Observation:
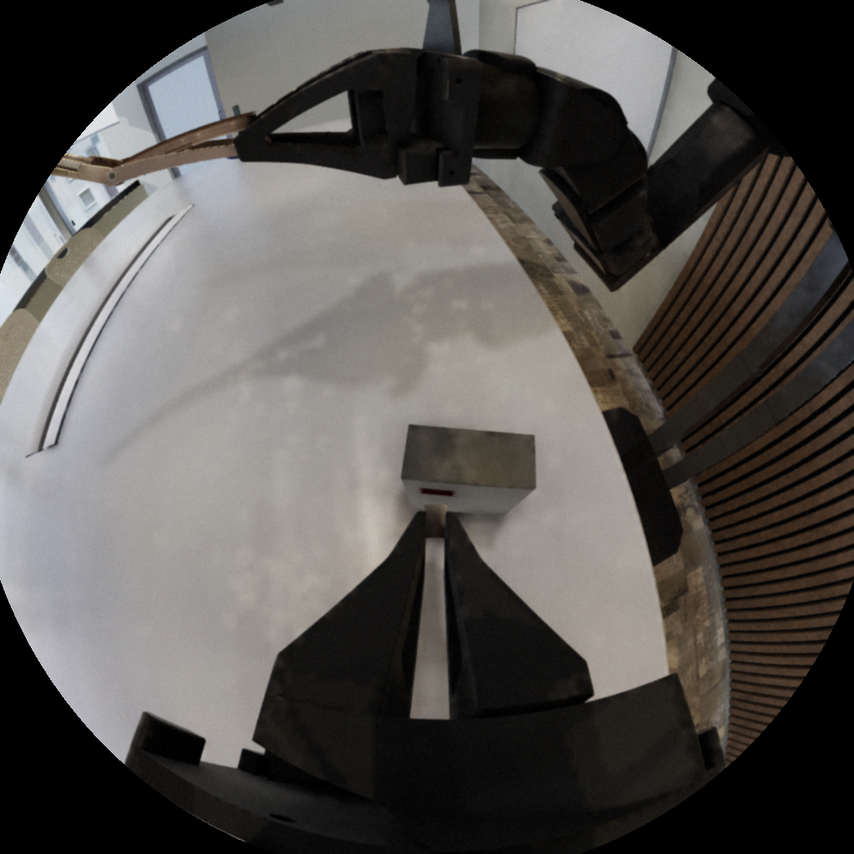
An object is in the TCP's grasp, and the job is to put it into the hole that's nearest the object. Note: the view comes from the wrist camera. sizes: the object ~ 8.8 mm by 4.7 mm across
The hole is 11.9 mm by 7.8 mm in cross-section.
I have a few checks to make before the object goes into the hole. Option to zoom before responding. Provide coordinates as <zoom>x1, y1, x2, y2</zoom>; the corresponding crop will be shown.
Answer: <zoom>390, 450, 490, 550</zoom>
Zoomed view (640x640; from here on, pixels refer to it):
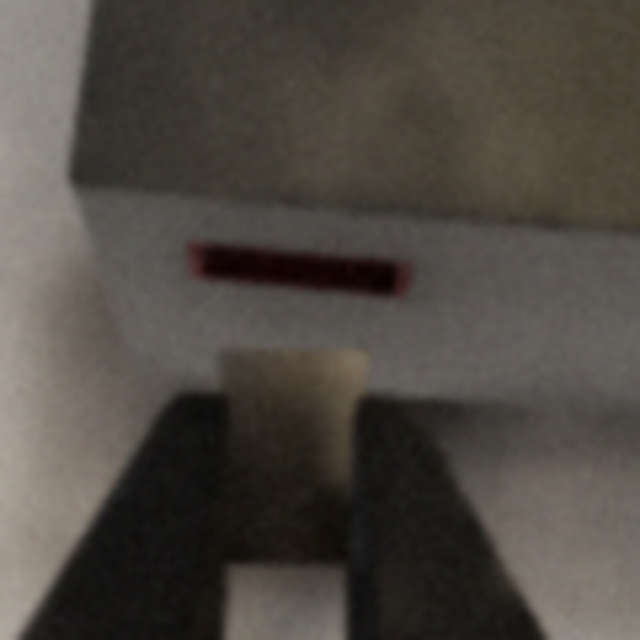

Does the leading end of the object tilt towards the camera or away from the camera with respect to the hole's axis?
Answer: towards

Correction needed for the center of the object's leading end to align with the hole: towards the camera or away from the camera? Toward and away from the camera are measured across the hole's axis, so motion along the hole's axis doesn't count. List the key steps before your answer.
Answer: Leading end at (292, 347), hole at (299, 271)
Gap along the axis ≈ 5.3 mm
Pushed straight in, it lands at (301, 260)
Its miss has a component of 11.1 px towards the camera
Scale that way ≈ 4.25 px/mm
Offset = 11.1 / 4.25 = 2.6 mm
Answer: away

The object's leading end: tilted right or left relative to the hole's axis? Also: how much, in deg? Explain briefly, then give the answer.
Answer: Leading end at (292, 347)
10 mm back along its center line: (288, 517)
If it were straight, that would be at (274, 517)
The difference has a component of 14.0 px right
At about 17.37 px/mm, that's 14.0 / 17.37 = 0.8 mm
Its back end leans asin(0.8 / 10) = 5° that way, so its leading end points left
Answer: 5° left

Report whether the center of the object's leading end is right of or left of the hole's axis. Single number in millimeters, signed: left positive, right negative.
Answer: 0.0

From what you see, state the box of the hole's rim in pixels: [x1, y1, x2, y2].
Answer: [198, 244, 401, 295]

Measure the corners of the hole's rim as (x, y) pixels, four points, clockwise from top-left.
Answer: (198, 244), (401, 263), (394, 295), (204, 277)

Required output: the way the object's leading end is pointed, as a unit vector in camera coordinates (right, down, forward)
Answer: [0.02, -0.98, 0.18]

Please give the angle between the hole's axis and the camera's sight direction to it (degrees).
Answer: 76

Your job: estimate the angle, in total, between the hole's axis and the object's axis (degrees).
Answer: 16
